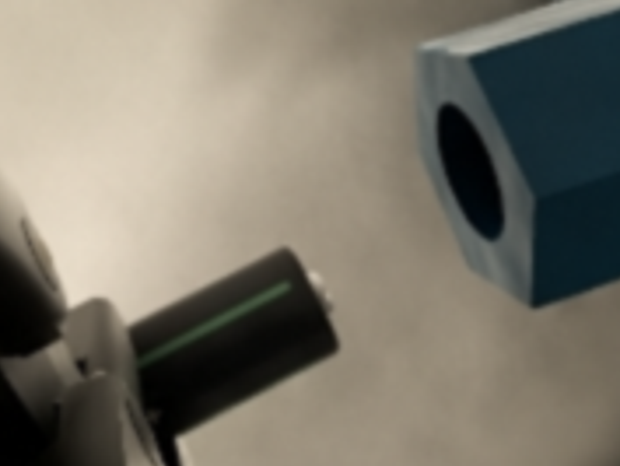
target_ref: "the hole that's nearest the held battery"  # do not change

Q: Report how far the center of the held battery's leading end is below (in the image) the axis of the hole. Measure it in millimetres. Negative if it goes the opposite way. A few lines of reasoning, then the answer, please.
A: Leading end at [324, 290], hole at [468, 171]
Gap along the axis ≈ 22.1 mm
Pushed straight in, it lands at [491, 234]
Its miss has a component of 66.5 px toward the bottom of the picture
Scale that way ≈ 8.25 px/mm
Offset = 66.5 / 8.25 = 8.1 mm
Final answer: 8.1

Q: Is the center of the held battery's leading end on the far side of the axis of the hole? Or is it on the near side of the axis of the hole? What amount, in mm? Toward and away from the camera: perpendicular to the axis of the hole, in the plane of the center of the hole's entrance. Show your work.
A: Leading end at [324, 290], hole at [468, 171]
Gap along the axis ≈ 22.1 mm
Pushed straight in, it lands at [491, 234]
Its miss has a component of 0.1 px to the near side
Scale that way ≈ 2.7 px/mm
Offset = 0.1 / 2.7 = 0.0 mm
Final answer: 0.0 mm

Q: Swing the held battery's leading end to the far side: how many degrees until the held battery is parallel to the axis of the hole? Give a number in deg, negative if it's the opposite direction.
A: 7

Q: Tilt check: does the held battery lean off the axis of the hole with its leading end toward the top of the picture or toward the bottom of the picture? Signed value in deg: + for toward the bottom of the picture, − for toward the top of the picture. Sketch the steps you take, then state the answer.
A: Leading end at [324, 290]
20 mm back along its center line: [175, 366]
If it were straight, that would be at [165, 343]
The difference has a component of 25.9 px toward the bottom of the picture
At about 8.76 px/mm, that's 25.9 / 8.76 = 3.0 mm
Its tail end leans asin(3.0 / 20) = 9° that way, so its leading end points toward the top of the picture
Final answer: -9
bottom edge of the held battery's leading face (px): [351, 342]
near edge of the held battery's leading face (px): [328, 292]
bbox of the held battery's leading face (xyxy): [299, 239, 351, 342]
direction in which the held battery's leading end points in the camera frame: [0.90, -0.44, 0.07]
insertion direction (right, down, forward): [0.95, -0.28, 0.16]
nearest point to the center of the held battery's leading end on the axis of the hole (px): [303, 225]
